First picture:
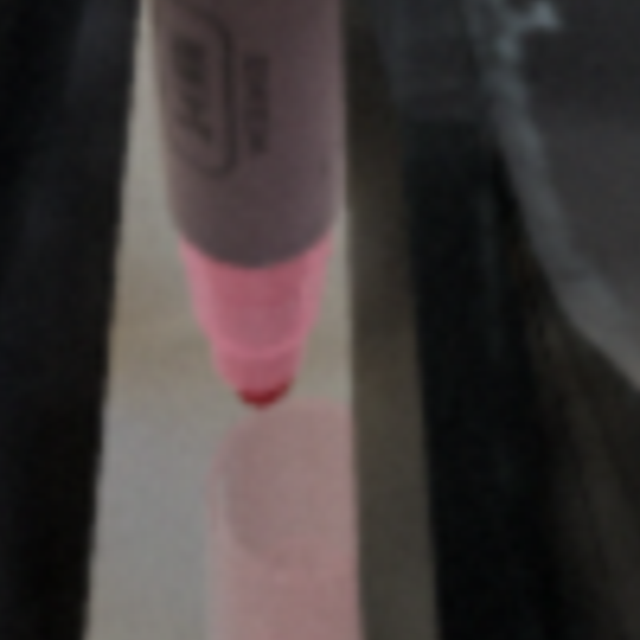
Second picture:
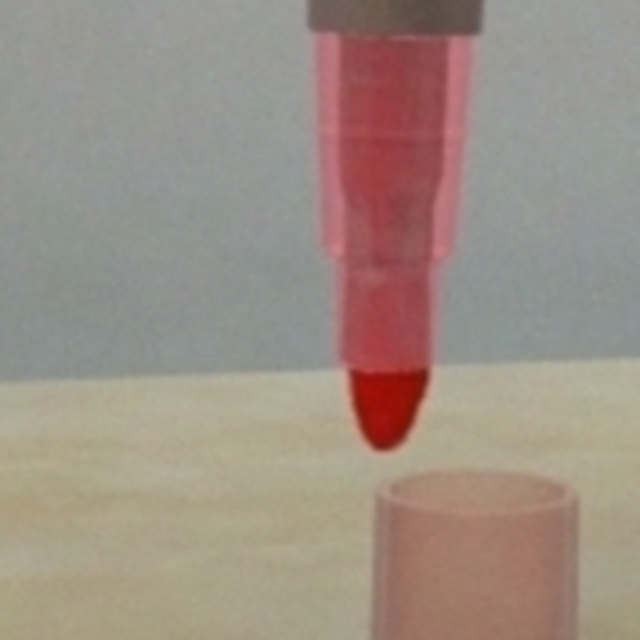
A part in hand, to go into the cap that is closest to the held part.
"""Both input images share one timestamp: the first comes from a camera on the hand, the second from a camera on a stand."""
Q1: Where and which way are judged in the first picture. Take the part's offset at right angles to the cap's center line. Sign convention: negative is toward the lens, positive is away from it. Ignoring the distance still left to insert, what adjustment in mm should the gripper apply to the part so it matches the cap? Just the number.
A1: -5.6

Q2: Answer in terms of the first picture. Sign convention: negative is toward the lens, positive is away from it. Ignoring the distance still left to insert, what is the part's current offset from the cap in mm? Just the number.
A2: 5.6
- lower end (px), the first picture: (258, 392)
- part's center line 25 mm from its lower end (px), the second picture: (394, 52)
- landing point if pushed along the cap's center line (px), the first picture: (258, 404)
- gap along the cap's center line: 0.17 cm
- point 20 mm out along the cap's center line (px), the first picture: (303, 334)
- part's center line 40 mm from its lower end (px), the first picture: (252, 60)
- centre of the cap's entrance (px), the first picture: (302, 486)
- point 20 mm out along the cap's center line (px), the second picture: (484, 164)
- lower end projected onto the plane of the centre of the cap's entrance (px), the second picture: (382, 480)
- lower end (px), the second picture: (383, 453)
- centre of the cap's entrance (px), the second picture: (477, 489)
